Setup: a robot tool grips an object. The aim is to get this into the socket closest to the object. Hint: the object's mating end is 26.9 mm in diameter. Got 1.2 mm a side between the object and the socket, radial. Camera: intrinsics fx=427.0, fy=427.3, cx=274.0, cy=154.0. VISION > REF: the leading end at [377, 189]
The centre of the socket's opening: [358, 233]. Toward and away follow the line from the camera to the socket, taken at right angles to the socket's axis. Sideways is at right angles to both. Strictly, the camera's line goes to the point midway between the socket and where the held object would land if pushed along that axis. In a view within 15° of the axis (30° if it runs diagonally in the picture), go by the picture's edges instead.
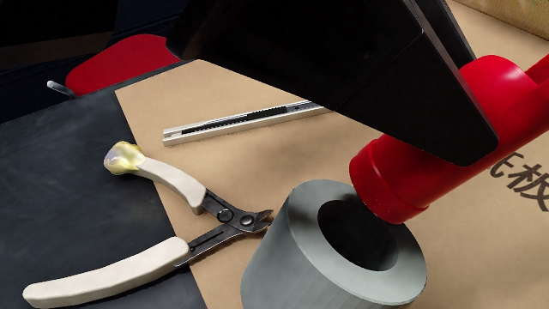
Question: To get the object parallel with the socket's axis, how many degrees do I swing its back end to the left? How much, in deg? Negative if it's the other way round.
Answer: 15

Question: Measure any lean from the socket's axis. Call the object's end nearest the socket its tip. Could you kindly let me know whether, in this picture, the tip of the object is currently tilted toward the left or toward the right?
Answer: The tip is tilted toward the left.

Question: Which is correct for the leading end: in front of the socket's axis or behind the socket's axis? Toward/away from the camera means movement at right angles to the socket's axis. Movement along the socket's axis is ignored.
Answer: Behind
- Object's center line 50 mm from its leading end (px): [517, 87]
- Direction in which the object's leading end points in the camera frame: [-0.58, 0.57, 0.57]
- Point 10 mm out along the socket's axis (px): [374, 212]

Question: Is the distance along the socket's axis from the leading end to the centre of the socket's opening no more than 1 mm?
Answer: No
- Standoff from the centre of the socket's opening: 12.4 mm
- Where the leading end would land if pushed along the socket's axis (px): [358, 215]
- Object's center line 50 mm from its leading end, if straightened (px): [477, 55]
